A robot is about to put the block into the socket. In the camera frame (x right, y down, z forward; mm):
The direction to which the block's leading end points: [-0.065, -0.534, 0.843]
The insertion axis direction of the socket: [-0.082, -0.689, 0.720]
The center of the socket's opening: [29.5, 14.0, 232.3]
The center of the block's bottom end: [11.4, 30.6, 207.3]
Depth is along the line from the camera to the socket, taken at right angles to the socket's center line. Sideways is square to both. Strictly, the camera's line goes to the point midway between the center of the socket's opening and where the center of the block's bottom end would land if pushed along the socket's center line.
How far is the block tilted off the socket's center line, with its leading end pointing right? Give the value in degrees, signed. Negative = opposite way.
-1
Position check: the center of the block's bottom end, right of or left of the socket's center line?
left
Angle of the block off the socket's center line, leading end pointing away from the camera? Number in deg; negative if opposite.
11
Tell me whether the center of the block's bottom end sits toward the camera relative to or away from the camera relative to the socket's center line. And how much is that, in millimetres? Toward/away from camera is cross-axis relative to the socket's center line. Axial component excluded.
toward, 9.0 mm
